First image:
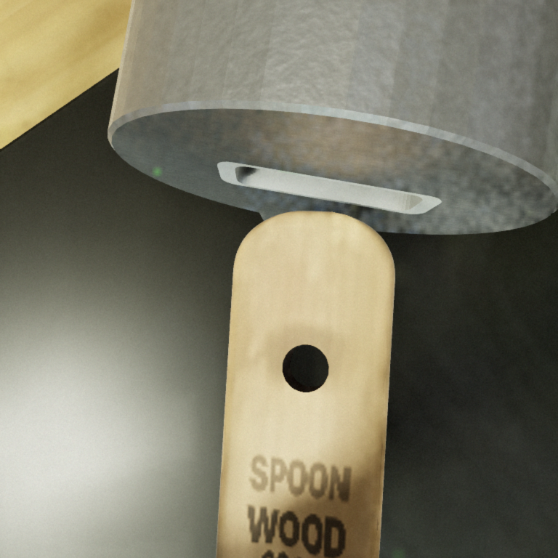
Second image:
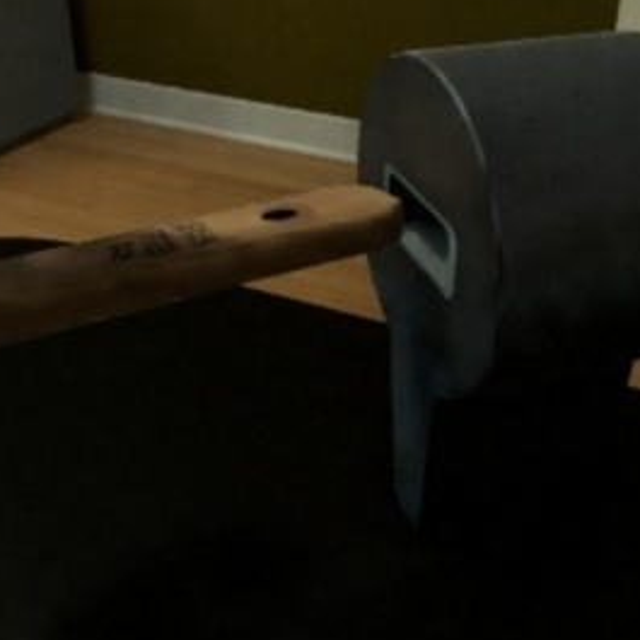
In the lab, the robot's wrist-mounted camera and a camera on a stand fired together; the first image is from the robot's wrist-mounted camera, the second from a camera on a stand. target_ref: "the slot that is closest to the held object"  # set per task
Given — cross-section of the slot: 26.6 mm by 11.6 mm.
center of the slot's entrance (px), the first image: (326, 190)
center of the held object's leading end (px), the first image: (317, 213)
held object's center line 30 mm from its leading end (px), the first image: (304, 433)
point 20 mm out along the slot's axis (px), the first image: (304, 326)
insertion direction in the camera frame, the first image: [0.16, -0.98, 0.06]
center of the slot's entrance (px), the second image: (416, 227)
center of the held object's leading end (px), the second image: (392, 208)
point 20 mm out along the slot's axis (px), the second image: (309, 244)
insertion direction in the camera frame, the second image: [0.94, -0.14, 0.31]
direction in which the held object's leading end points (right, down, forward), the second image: [0.90, -0.18, 0.39]
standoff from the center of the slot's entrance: 4.3 mm
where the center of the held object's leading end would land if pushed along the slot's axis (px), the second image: (414, 205)
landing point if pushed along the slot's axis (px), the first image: (322, 182)
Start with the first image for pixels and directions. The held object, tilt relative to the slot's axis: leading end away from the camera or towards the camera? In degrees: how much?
towards, 1°
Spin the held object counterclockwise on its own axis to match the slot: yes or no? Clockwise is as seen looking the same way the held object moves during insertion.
no
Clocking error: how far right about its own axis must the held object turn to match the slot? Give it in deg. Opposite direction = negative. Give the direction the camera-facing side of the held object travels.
12
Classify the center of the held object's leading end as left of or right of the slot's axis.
left
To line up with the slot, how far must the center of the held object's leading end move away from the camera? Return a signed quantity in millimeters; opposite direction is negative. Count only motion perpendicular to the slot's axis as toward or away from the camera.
4.0
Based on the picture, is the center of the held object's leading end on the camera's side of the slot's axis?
yes
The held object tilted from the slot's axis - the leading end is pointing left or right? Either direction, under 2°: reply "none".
left
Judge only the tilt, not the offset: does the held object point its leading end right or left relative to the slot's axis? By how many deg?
left, 6°
